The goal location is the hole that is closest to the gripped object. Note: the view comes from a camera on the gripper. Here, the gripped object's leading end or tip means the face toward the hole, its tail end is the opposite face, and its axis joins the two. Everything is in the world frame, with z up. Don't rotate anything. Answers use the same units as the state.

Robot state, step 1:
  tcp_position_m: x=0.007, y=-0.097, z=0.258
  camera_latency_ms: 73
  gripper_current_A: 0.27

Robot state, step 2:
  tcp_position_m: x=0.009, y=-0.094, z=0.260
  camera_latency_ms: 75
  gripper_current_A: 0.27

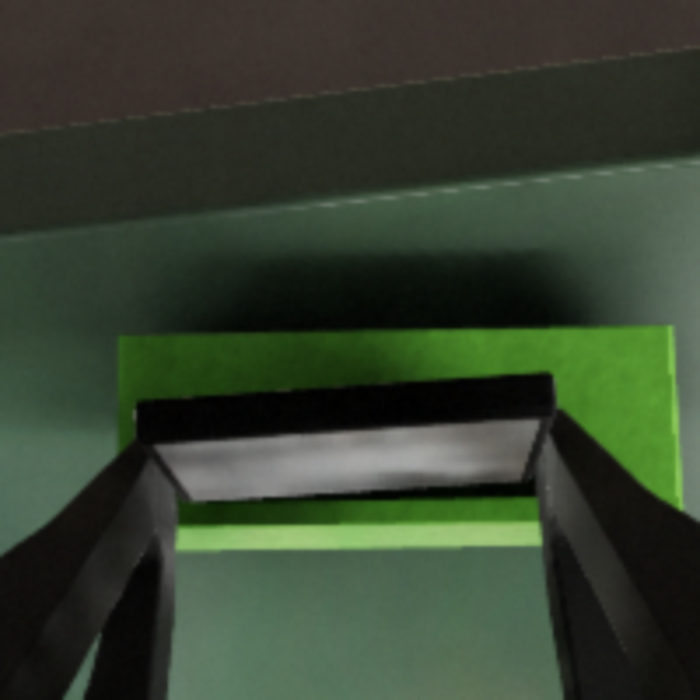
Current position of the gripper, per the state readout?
x=0.009, y=-0.094, z=0.260

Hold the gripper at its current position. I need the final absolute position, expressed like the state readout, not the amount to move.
x=0.009, y=-0.094, z=0.260

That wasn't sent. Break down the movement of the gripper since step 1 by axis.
x=0.002, y=0.003, z=0.002
